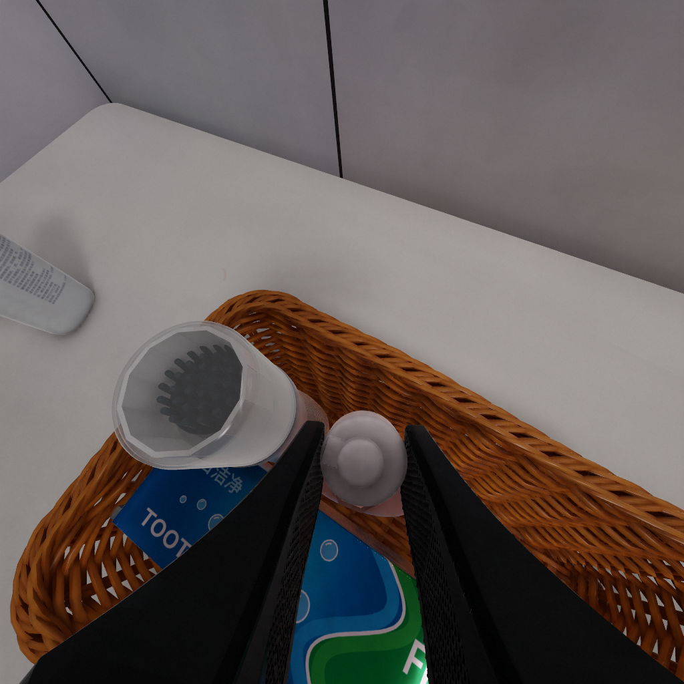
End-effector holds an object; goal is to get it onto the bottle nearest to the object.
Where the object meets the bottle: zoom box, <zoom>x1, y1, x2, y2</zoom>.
<zoom>320, 370, 510, 560</zoom>
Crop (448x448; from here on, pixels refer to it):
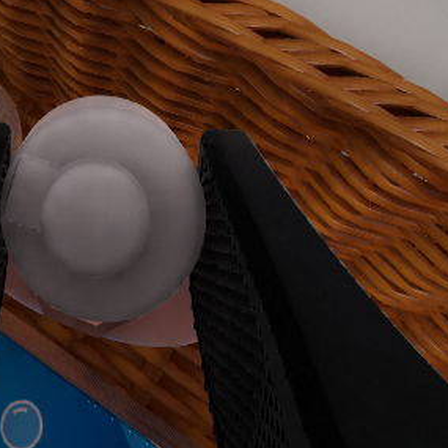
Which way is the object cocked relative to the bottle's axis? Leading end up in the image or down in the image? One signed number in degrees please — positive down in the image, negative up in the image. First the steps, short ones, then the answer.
Leading end at [101, 185]
10 mm back along its center line: [101, 204]
If it were straight, that would be at [100, 183]
The difference has a component of 20.5 px down in the image
At about 8.37 px/mm, that's 20.5 / 8.37 = 2.4 mm
Its rear end leans asin(2.4 / 10) = 14° that way, so its leading end points up in the image
Answer: -14
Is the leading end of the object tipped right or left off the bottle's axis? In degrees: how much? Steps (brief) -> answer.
Leading end at [101, 185]
10 mm back along its center line: [101, 204]
If it were straight, that would be at [100, 183]
The difference has a component of 1.0 px right
At about 7.8 px/mm, that's 1.0 / 7.8 = 0.1 mm
Its rear end leans asin(0.1 / 10) = 1° that way, so its leading end points left
Answer: left, 1°
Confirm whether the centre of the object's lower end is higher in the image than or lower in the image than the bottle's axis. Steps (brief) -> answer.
Leading end at [101, 185], bottle at [91, 258]
Gap along the axis ≈ 5.6 mm
Pushed straight on, it lands at [102, 186]
Its miss has a component of 71.9 px up in the image
Scale that way ≈ 7.38 px/mm
Offset = 71.9 / 7.38 = 9.7 mm
Answer: higher
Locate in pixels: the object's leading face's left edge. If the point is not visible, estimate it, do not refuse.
[13, 186]
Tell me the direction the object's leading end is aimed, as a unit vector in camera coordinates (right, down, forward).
[0.07, 0.13, 0.99]
